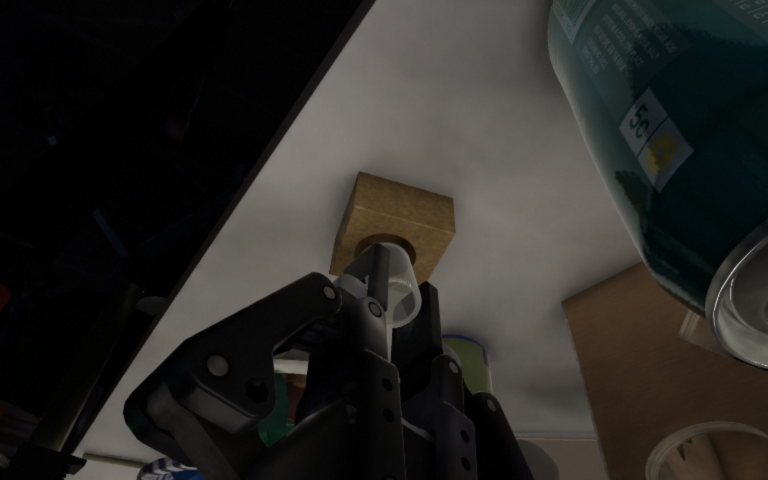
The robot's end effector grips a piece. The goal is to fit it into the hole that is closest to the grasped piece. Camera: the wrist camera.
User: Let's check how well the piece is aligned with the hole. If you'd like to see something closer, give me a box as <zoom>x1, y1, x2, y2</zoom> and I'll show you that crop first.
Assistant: <zoom>330, 190, 480, 340</zoom>
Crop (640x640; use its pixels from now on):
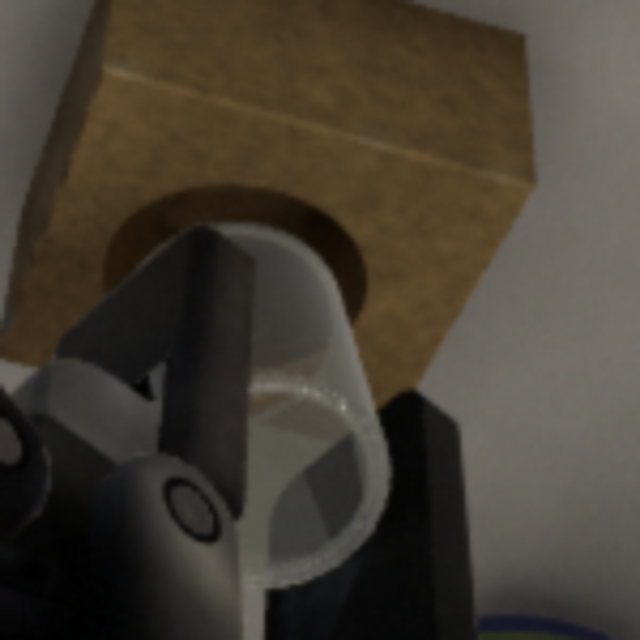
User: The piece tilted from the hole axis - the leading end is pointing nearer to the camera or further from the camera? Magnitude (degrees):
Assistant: further, 21 degrees
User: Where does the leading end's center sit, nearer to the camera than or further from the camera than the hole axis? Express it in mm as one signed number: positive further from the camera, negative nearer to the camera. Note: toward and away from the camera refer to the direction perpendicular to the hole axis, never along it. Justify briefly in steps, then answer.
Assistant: Leading end at (229, 326), hole at (234, 281)
Gap along the axis ≈ 5.0 mm
Pushed straight in, it lands at (232, 291)
Its miss has a component of 10.5 px further from the camera
Scale that way ≈ 6.54 px/mm
Offset = 10.5 / 6.54 = 1.6 mm
So: 1.6
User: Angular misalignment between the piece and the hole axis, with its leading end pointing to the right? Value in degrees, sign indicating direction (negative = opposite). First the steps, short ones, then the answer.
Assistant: Leading end at (229, 326)
30 mm back along its center line: (265, 476)
If it were straight, that would be at (212, 561)
The difference has a component of 46.0 px to the right
At about 10.81 px/mm, that's 46.0 / 10.81 = 4.3 mm
Its rear end leans asin(4.3 / 30) = 8° that way, so its leading end points to the left
So: -8
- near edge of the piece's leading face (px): (230, 221)
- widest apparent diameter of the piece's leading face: 230 px
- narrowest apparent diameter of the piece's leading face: 203 px
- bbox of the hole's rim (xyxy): [102, 184, 367, 369]
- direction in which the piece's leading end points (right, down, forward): [-0.11, -0.41, 0.91]
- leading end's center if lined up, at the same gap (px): (232, 316)
